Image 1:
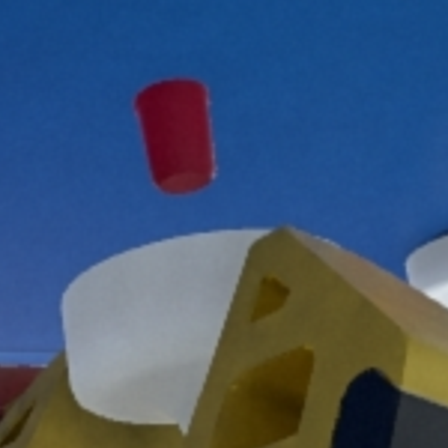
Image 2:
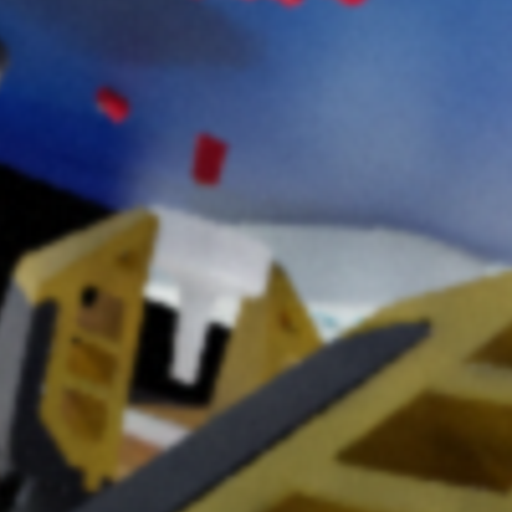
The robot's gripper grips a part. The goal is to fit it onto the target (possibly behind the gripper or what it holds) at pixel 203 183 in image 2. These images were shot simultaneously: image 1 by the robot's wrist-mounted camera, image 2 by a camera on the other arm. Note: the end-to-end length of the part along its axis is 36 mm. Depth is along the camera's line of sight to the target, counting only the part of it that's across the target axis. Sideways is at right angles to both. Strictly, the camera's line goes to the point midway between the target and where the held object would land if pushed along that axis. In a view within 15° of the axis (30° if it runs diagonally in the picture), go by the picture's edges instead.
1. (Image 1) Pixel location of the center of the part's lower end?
[206, 287]
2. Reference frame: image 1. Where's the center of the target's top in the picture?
[185, 183]
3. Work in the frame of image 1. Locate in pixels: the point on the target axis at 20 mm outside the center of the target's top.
[213, 358]
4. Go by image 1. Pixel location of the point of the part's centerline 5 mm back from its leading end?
[212, 330]
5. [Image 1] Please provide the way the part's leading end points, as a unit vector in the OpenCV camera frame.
[-0.13, -0.95, 0.30]
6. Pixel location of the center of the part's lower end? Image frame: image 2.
[209, 230]
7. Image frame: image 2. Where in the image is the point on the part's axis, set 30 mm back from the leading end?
[186, 355]
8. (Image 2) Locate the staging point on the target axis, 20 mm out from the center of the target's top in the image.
[188, 265]
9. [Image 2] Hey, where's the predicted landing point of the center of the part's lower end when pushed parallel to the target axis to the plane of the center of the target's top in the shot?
[218, 186]
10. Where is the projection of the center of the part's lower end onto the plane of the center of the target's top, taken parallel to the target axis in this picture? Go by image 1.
[192, 198]
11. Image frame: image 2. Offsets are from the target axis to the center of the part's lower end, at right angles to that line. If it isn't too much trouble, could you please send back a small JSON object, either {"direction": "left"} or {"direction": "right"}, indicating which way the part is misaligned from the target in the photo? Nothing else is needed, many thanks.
{"direction": "right"}
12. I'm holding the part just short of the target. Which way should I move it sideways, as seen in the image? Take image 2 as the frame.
Left.
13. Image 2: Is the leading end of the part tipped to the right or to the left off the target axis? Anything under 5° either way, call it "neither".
neither
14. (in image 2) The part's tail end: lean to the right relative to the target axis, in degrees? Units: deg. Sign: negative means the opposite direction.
-1
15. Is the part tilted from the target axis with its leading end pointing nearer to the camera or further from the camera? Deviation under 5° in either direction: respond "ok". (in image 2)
ok
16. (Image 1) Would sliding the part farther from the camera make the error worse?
Yes
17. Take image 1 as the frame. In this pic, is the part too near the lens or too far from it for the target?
Too far
